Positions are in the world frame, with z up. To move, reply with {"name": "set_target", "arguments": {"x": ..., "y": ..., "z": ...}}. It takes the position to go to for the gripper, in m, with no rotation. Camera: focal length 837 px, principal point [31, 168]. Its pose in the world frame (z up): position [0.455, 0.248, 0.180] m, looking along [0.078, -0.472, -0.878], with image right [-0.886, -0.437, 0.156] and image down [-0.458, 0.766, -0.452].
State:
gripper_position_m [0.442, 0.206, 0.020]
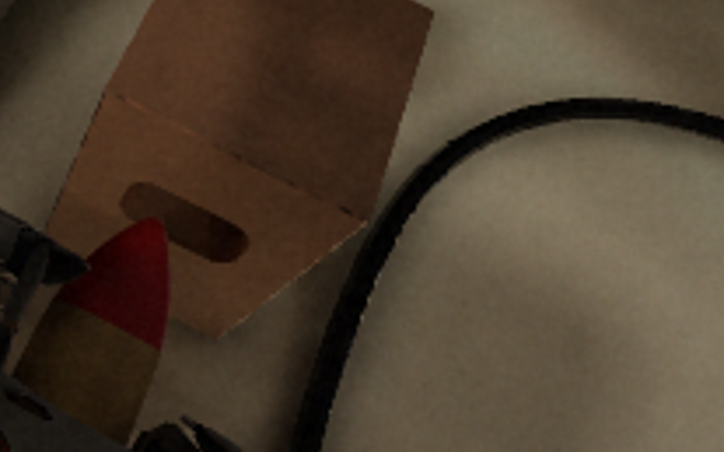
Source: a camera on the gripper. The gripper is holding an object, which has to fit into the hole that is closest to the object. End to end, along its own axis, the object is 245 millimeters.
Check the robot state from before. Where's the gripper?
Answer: [0.442, 0.206, 0.020]
